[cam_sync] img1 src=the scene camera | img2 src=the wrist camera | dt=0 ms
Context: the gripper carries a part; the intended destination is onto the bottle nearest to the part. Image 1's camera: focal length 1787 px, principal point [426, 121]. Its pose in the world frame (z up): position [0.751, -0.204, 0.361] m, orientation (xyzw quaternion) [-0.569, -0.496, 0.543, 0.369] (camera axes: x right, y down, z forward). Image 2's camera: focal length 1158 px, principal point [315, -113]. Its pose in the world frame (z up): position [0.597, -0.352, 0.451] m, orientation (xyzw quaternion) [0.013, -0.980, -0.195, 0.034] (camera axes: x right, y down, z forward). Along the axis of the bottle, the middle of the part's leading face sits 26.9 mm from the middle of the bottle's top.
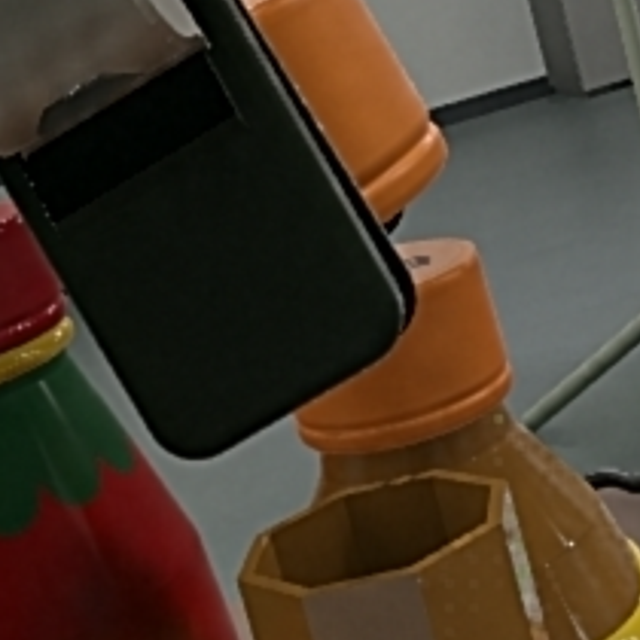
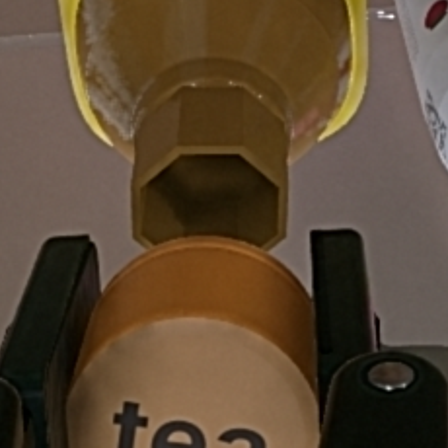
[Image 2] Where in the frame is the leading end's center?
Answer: [206, 343]
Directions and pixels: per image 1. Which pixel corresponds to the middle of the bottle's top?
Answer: [374, 528]
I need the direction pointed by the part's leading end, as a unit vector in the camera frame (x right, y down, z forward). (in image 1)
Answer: [0.48, 0.86, 0.16]
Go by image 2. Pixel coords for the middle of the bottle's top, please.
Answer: [209, 211]
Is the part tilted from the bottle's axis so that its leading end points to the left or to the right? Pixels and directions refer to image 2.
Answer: right
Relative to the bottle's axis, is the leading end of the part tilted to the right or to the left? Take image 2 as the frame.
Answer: right
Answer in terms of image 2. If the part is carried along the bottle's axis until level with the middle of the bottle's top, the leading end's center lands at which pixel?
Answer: [210, 212]
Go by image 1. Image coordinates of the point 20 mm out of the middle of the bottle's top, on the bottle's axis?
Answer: [315, 318]
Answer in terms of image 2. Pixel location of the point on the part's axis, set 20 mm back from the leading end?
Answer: [192, 435]
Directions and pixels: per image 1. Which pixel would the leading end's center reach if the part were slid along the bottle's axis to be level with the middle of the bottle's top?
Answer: [376, 527]
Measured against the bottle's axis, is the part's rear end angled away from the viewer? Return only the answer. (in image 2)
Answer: no
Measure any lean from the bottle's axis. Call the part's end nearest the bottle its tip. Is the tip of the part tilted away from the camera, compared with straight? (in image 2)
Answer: Yes
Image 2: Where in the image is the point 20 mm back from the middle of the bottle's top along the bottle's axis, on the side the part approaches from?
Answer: [206, 304]
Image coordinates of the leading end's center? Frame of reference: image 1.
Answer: [297, 242]
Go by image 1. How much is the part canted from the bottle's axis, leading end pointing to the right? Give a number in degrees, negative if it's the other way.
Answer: 14
